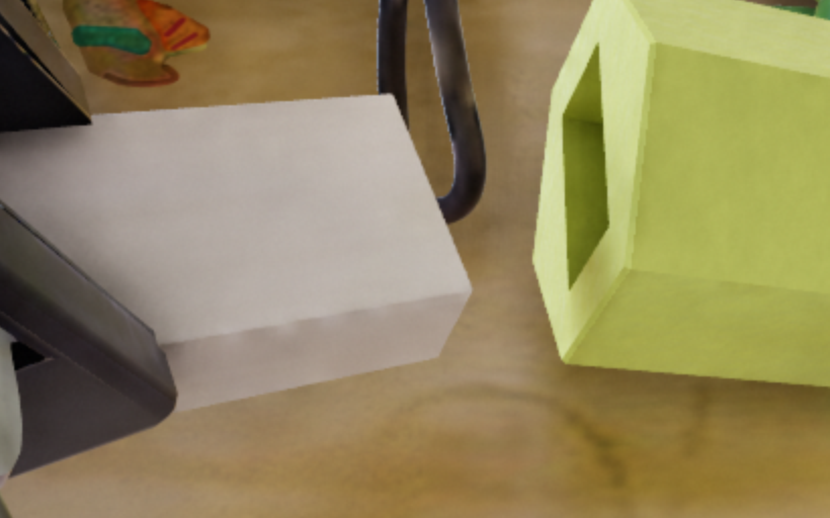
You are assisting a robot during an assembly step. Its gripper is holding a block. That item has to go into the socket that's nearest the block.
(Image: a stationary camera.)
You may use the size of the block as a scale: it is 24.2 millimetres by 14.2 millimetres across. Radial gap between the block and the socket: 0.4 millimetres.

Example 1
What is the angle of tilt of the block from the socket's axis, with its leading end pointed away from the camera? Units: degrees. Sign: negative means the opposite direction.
+14
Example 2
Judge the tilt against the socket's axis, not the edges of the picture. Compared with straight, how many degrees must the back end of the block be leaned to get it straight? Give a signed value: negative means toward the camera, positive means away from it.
+14°
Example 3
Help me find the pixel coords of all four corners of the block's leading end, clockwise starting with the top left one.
[393, 92], [474, 289], [438, 358], [365, 172]
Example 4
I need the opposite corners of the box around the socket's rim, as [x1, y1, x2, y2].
[561, 40, 609, 292]
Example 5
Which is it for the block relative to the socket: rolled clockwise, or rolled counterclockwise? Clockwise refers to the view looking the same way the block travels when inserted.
Counterclockwise
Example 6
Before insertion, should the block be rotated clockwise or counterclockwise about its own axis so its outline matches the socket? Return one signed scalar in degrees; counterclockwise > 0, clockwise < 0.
-3
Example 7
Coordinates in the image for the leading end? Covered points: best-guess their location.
[416, 227]
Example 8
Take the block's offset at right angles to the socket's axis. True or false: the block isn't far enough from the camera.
True
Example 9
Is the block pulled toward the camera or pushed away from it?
pulled
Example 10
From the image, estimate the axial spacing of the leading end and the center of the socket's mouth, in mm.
19 mm
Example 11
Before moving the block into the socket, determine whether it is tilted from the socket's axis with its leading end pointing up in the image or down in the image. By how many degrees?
Up, 14°
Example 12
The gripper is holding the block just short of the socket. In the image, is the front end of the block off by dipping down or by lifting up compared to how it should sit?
up
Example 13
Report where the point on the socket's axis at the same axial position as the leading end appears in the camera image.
[418, 141]
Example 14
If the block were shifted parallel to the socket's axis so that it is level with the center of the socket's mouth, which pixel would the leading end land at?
[587, 248]
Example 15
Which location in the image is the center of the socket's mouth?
[583, 166]
